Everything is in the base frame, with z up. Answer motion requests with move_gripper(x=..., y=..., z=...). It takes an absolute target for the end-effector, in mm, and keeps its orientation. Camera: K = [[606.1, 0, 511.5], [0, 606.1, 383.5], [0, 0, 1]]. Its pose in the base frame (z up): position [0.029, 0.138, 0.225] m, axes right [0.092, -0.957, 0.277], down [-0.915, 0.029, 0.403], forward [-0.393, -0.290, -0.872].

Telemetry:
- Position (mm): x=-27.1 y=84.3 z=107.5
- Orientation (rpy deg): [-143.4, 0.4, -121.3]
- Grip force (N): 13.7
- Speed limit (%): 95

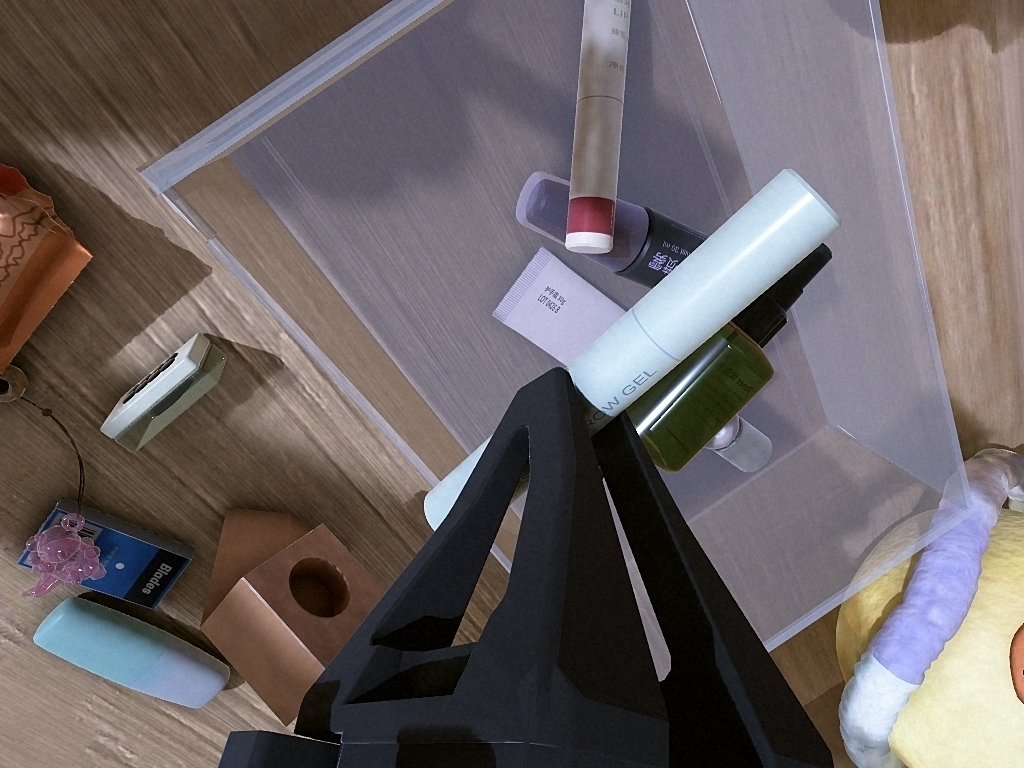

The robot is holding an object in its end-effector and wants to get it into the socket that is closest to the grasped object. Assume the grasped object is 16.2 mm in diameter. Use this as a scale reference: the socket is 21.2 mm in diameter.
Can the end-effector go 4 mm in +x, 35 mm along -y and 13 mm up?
move_gripper(x=-23.1, y=49.3, z=120.5)
